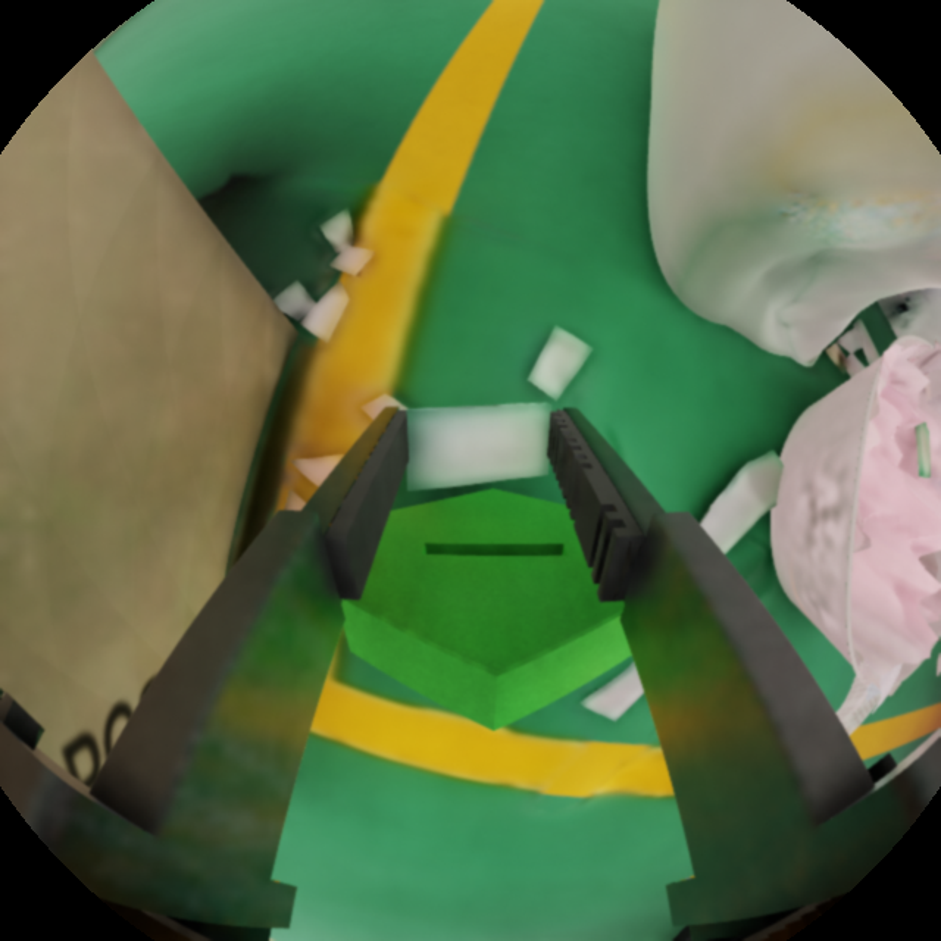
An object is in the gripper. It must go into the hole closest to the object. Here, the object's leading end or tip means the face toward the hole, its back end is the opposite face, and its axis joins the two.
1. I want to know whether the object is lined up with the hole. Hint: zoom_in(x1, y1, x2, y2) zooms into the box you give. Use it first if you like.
zoom_in(310, 330, 610, 630)
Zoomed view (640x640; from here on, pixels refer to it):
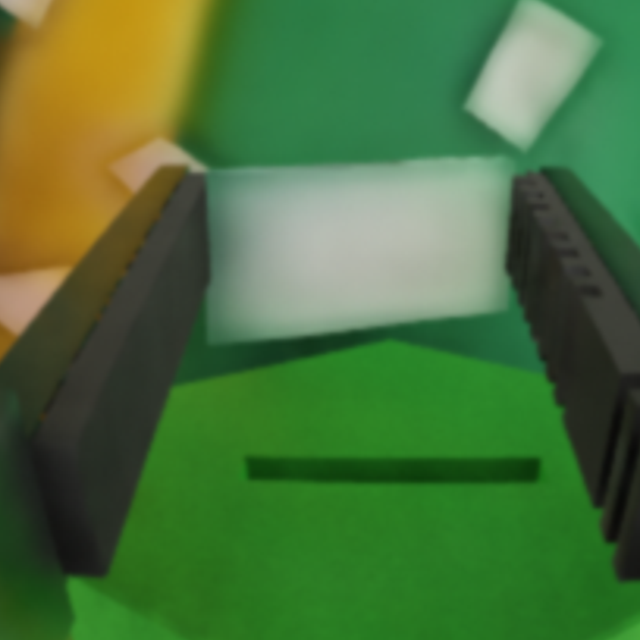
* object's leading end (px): (360, 327)
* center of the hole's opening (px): (393, 470)
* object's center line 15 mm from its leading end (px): (359, 210)
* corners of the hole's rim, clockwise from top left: (245, 455), (540, 457), (548, 482), (238, 480)
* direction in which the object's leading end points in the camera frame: [0.01, 0.93, 0.36]
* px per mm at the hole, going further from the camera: 3.9
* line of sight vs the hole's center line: 58 degrees
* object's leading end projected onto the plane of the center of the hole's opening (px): (360, 471)
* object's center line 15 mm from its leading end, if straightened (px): (360, 209)

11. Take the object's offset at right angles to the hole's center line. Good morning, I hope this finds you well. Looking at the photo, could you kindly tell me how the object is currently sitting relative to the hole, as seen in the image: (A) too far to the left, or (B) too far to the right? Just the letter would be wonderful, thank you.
A

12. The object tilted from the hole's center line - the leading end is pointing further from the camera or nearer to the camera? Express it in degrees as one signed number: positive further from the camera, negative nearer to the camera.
1

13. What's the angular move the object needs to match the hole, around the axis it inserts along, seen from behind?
13 degrees clockwise

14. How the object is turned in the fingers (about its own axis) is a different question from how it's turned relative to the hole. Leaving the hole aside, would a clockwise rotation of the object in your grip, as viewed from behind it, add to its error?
No

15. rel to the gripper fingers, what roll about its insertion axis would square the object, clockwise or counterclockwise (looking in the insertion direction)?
clockwise
